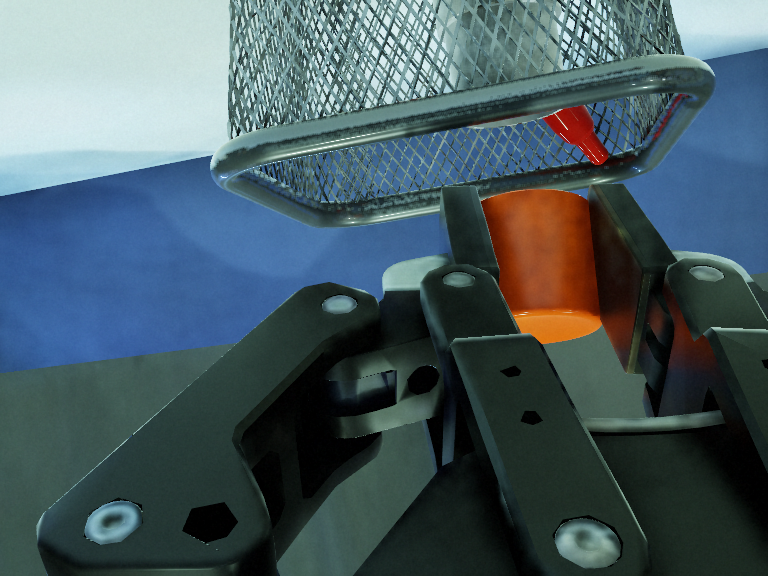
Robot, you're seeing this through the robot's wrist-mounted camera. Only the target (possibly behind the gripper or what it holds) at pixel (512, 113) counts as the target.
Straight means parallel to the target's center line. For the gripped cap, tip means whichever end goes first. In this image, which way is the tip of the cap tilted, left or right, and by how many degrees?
Right, 3 degrees

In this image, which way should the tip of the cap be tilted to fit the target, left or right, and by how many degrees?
Left, 3 degrees

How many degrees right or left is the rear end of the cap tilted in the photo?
3° left.

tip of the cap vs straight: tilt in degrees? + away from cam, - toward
+15°

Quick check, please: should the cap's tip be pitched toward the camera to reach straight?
Yes

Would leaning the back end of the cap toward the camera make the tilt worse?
Yes
